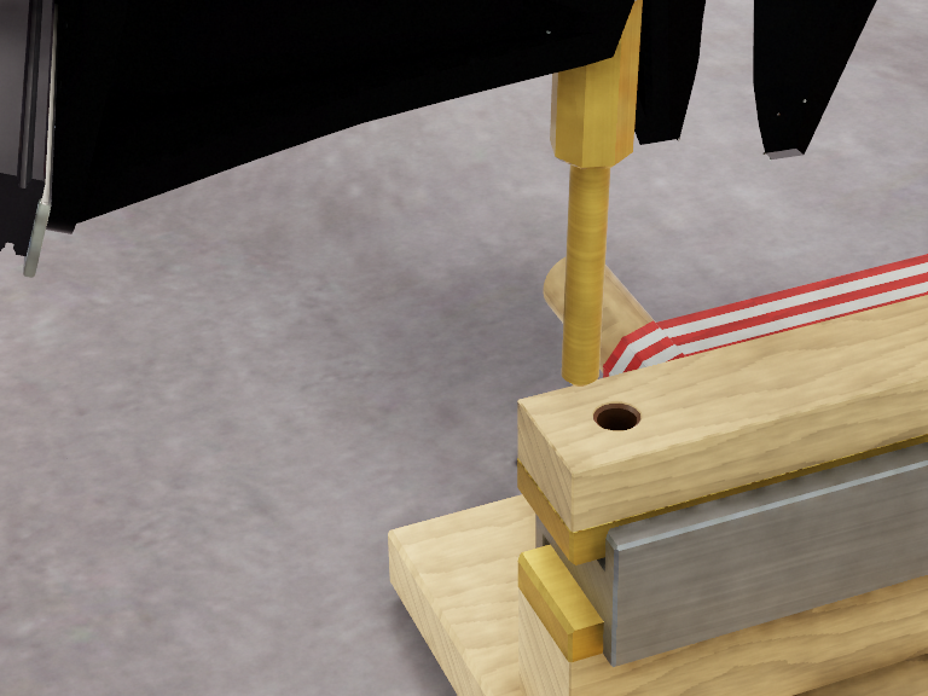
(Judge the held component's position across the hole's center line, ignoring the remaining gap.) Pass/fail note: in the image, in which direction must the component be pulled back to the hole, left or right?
Right
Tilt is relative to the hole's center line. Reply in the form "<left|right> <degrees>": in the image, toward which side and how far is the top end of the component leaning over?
right 2
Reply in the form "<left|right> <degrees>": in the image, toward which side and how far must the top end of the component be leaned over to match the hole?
left 2
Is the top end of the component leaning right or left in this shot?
Right.
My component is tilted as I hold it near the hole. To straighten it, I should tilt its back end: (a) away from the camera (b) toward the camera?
a
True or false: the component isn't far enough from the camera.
True
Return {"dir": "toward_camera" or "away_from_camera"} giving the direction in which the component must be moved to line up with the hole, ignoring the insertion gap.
{"dir": "away_from_camera"}
